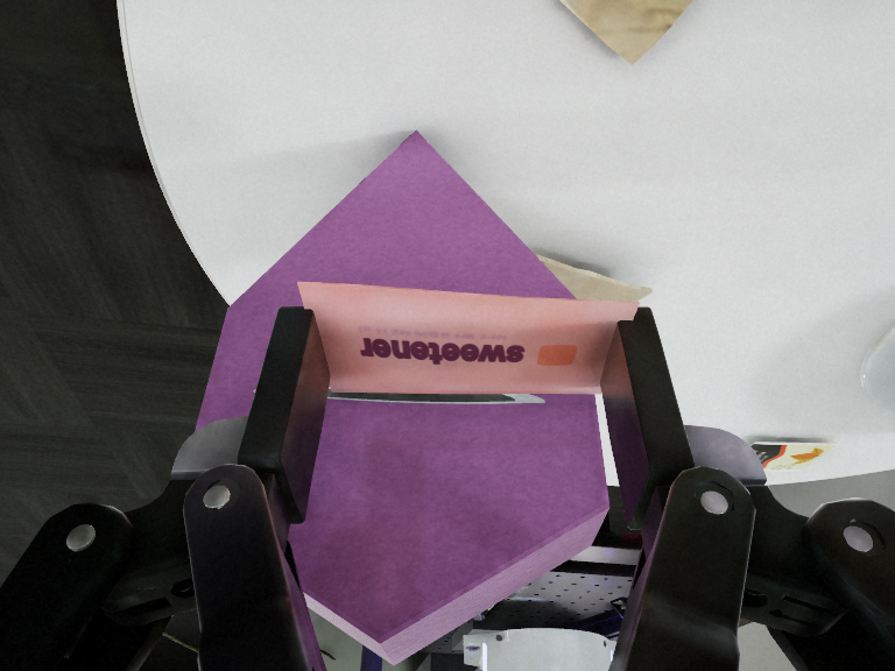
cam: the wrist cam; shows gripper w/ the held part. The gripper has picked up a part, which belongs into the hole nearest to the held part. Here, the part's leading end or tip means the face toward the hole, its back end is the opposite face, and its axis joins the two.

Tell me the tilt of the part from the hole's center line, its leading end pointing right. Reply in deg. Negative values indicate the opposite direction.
-2
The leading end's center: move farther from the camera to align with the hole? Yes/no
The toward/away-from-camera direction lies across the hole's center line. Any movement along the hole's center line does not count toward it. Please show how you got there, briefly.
Leading end at [464, 394], hole at [397, 395]
Gap along the axis ≈ 26.0 mm
Pushed straight in, it lands at [465, 445]
Its miss has a component of 57.4 px closer to the camera
Scale that way ≈ 3.35 px/mm
Offset = 57.4 / 3.35 = 17.1 mm
Final answer: Yes
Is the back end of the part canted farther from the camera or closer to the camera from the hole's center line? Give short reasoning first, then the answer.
If it were straight, the part would be seen about 30° from end-on
It's seen about 35° from end-on
Its back end leans 35 - 30 = 5° farther from the camera, so its leading end points closer to the camera
Final answer: Farther
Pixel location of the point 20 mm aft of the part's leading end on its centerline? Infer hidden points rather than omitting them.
[465, 338]
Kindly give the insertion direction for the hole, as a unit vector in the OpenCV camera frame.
[0.03, 0.58, 0.82]
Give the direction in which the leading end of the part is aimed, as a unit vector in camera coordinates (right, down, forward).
[0.01, 0.64, 0.77]
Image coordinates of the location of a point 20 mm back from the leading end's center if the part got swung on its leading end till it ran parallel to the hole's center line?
[463, 344]
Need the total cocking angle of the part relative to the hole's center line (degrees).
5
